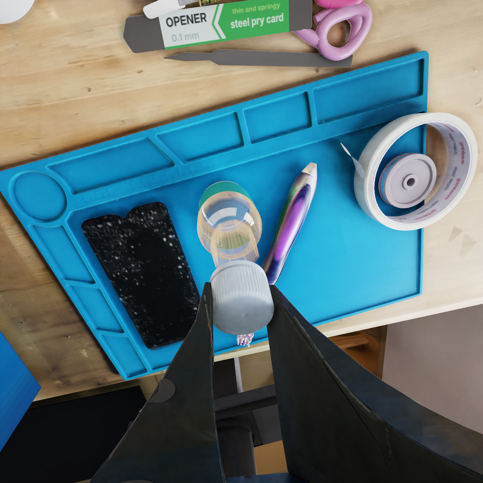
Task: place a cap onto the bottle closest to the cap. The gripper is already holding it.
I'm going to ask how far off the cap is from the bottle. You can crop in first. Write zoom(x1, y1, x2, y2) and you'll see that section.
zoom(160, 230, 300, 370)
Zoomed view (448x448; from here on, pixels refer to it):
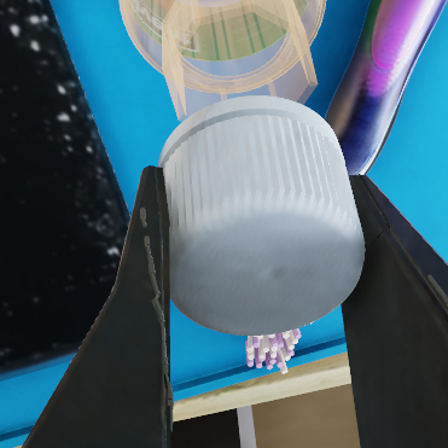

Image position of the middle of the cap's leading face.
(250, 167)

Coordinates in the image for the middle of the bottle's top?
(241, 76)

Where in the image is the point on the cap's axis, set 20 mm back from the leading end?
(262, 257)

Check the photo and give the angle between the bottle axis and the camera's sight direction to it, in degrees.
27 degrees

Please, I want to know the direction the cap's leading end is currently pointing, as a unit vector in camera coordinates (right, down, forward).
[-0.11, -0.56, 0.82]

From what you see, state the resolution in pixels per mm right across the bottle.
5.9

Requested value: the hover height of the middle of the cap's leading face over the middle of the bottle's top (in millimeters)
4.0 mm

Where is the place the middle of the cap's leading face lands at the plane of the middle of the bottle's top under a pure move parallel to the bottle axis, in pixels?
(247, 155)

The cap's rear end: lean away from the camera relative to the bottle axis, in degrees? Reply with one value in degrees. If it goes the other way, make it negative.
11

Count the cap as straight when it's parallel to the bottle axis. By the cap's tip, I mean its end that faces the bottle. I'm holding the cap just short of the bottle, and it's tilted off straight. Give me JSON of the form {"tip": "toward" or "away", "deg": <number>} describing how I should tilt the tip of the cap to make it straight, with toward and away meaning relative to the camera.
{"tip": "away", "deg": 11}

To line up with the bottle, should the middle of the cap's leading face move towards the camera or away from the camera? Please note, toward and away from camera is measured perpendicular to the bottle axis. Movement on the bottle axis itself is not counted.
Towards

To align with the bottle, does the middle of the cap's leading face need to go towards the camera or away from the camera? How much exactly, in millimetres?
Towards, 15.5 mm
